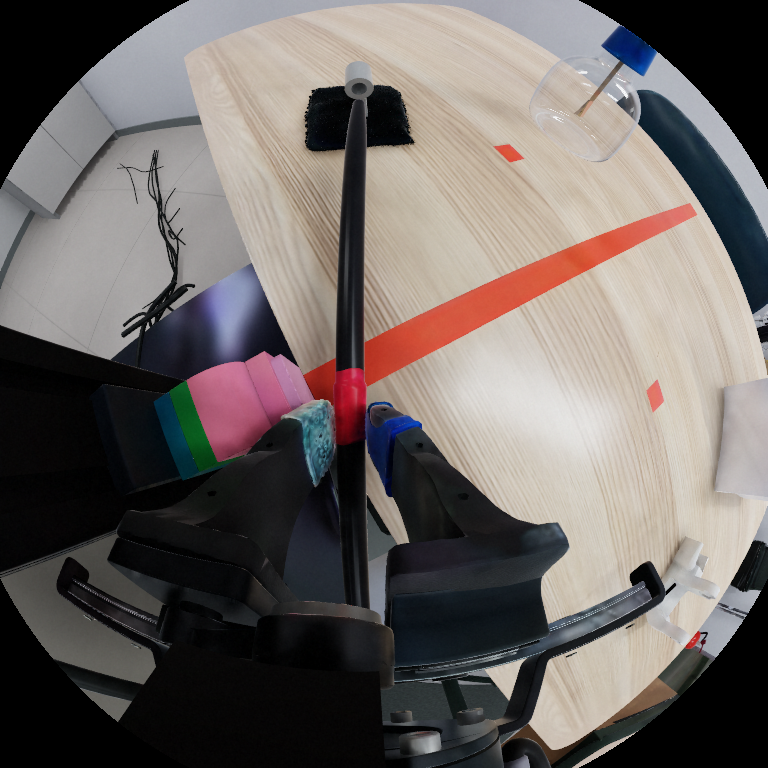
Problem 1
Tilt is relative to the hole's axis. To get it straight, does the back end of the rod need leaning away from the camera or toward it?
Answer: Toward the camera

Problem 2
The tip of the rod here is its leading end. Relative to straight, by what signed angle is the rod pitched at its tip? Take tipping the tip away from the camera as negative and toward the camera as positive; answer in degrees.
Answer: +4°

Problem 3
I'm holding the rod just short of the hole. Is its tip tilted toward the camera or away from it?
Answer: Toward the camera.

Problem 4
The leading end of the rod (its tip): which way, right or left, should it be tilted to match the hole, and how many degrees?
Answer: Left, 4°

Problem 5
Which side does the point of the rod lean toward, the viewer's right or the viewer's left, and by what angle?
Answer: The viewer's right, 4°
